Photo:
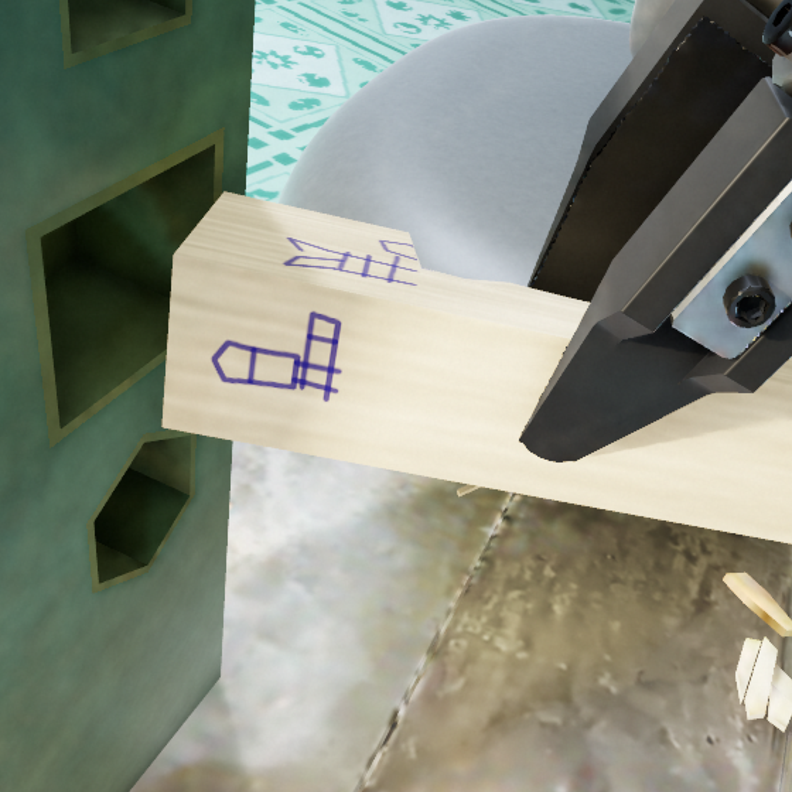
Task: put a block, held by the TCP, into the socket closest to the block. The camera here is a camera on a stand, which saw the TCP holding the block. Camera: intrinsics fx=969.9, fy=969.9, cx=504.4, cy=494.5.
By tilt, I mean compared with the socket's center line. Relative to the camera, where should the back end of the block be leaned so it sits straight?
Toward the camera
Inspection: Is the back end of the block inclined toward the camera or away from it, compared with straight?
The back end is inclined 17° away from the camera.
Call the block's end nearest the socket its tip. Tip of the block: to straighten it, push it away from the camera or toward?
Away
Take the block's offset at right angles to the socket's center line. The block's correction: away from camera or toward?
Toward the camera.
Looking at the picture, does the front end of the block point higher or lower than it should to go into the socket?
lower
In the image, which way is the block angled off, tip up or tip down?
Tip down
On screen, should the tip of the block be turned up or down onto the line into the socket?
up
